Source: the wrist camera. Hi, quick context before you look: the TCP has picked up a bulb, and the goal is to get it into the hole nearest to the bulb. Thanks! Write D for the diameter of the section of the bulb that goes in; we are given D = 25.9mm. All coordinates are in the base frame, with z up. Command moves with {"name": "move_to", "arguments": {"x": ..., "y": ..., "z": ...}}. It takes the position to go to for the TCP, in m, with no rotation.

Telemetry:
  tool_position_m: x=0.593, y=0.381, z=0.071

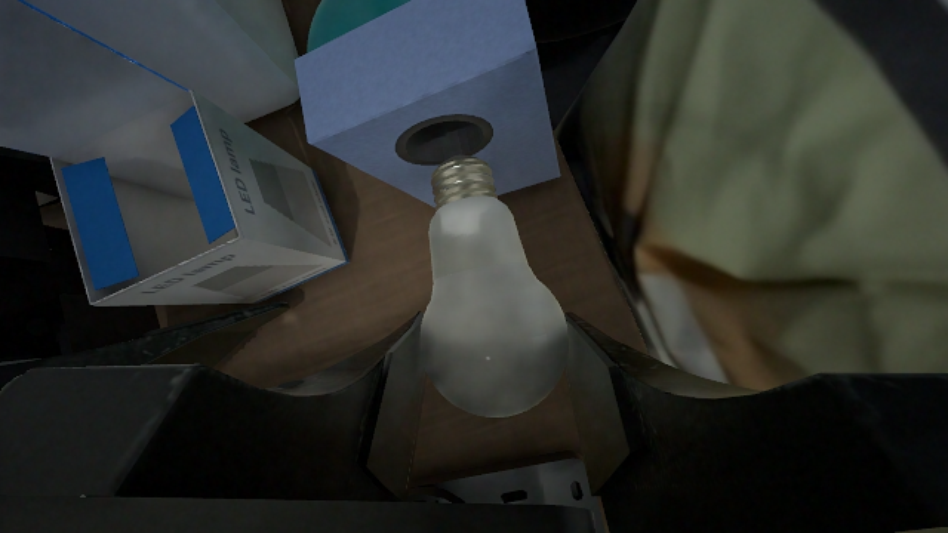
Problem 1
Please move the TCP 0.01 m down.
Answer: {"name": "move_to", "arguments": {"x": 0.593, "y": 0.381, "z": 0.061}}
